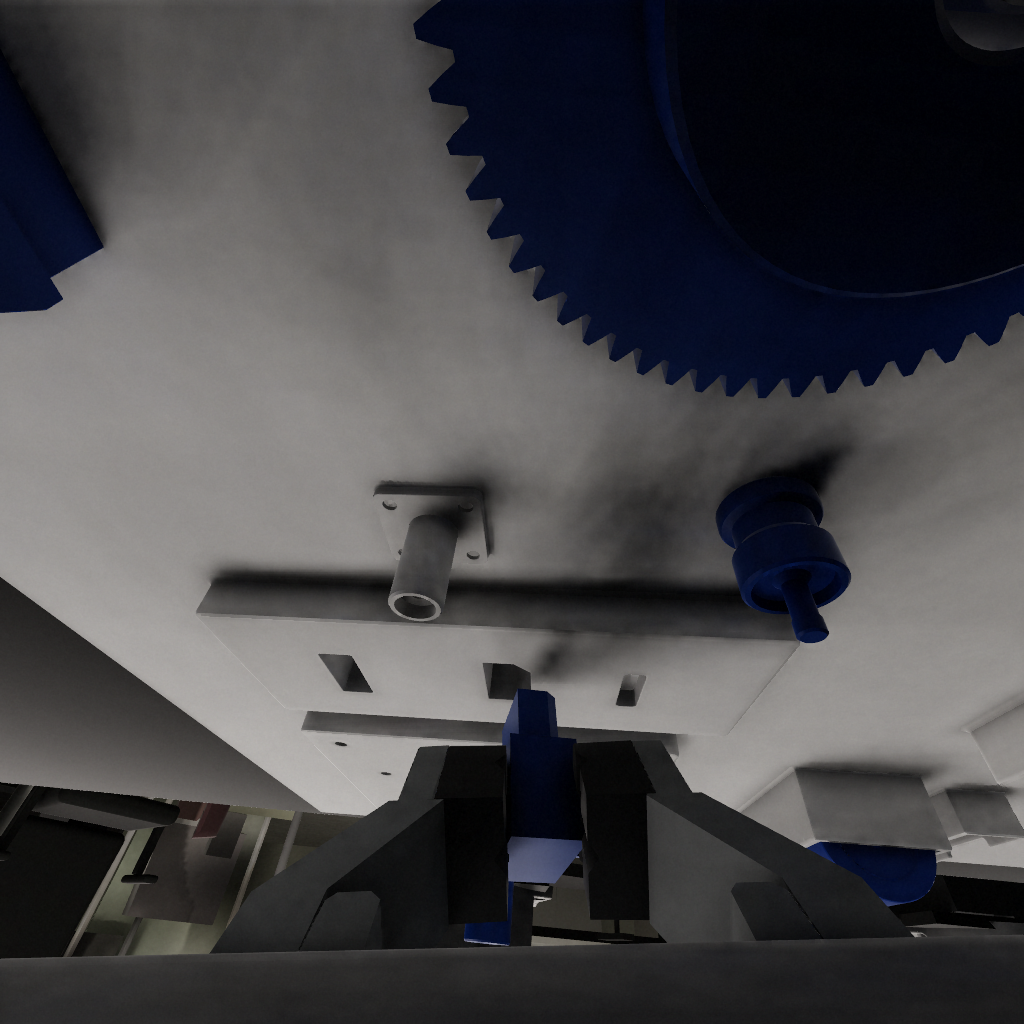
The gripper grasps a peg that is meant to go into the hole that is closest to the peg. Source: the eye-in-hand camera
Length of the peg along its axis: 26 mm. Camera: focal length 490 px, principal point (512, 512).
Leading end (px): (528, 712)
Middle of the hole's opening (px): (508, 683)
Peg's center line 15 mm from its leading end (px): (531, 788)
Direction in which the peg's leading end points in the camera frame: [-0.01, -0.62, 0.79]
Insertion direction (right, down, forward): [0.07, -0.73, 0.68]
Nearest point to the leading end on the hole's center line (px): (505, 717)
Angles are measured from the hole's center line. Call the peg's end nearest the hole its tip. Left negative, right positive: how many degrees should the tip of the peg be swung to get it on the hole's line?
5°
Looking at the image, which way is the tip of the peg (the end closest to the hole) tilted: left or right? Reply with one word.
left
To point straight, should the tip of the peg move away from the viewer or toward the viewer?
toward
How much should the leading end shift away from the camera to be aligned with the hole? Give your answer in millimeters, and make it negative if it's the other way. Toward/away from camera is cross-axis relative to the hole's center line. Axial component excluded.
4.0
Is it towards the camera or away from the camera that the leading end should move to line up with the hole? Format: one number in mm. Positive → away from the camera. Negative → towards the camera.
4.0
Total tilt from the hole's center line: 10 deg
